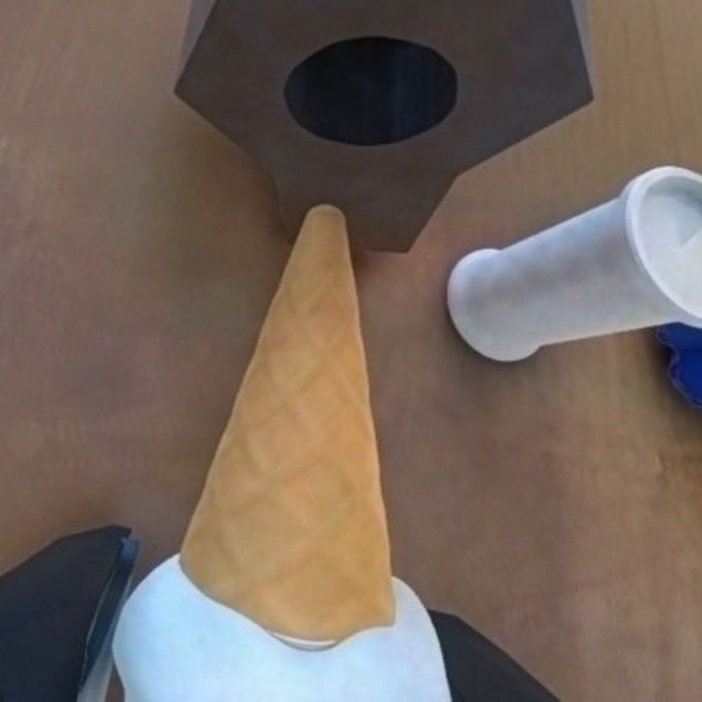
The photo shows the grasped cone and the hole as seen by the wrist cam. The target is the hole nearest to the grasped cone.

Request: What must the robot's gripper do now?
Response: Swing the grasped cone's back end 8.2° toward the camera, pivoting on its leading end. Move the grasped cone 4.5 mm right and 10.5 mm toward the camera. Then slide it straight in.
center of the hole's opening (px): [367, 99]
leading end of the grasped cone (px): [326, 206]
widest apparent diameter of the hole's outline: 174 px
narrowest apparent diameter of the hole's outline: 109 px
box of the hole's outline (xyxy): [284, 36, 457, 146]
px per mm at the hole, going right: 7.4
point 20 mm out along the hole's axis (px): [358, 231]
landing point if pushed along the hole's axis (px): [333, 140]
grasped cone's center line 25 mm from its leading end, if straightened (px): [311, 369]
